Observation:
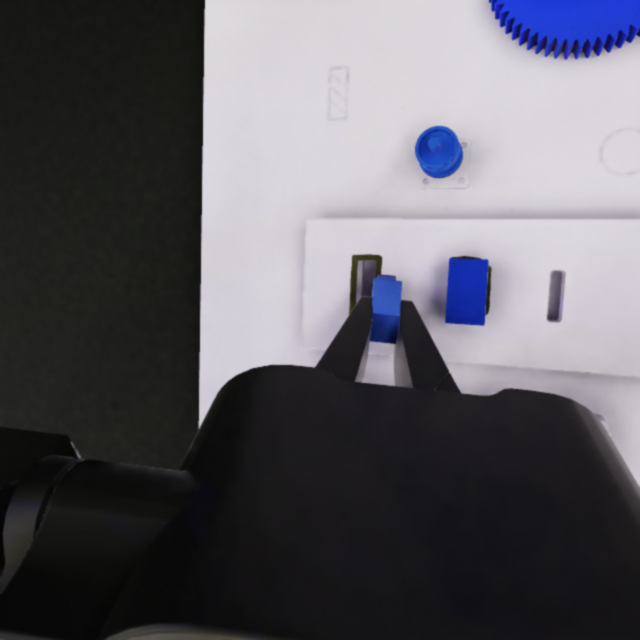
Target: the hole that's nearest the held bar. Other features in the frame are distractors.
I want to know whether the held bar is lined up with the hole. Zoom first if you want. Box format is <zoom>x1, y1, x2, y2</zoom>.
<zoom>330, 240, 450, 360</zoom>
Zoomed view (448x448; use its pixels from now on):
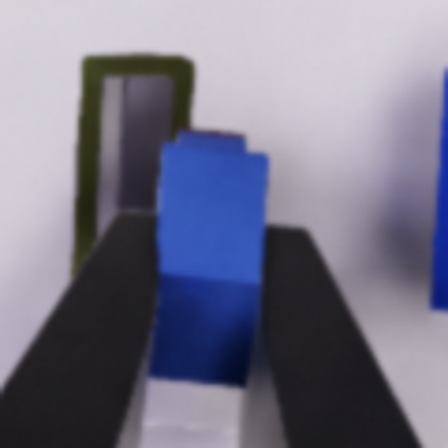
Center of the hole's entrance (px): (133,172)
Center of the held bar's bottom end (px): (202,218)
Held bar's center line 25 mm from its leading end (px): (203,323)
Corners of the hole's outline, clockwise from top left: (101,73), (175,75), (165,272), (92,267)
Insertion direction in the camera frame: [0.32, -0.07, 0.94]
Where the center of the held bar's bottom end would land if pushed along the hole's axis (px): (210,217)

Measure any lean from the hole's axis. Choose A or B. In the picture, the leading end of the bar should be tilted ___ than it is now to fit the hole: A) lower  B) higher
A

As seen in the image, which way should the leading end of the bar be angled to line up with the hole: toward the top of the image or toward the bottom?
bottom

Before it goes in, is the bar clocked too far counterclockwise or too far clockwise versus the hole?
clockwise

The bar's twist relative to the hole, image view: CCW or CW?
CW

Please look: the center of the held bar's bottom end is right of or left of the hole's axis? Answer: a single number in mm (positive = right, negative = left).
7.8

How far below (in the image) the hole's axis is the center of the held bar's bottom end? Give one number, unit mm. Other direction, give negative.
4.3

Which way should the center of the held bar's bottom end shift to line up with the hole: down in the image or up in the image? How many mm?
Up, 4.3 mm

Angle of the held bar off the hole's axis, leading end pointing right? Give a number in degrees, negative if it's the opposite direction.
-11

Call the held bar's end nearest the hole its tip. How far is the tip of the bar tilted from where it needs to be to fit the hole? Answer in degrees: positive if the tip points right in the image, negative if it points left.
-11°

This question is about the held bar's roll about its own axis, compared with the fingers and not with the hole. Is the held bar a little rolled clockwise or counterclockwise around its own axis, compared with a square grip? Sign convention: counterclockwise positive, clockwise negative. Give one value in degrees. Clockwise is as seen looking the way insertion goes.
0
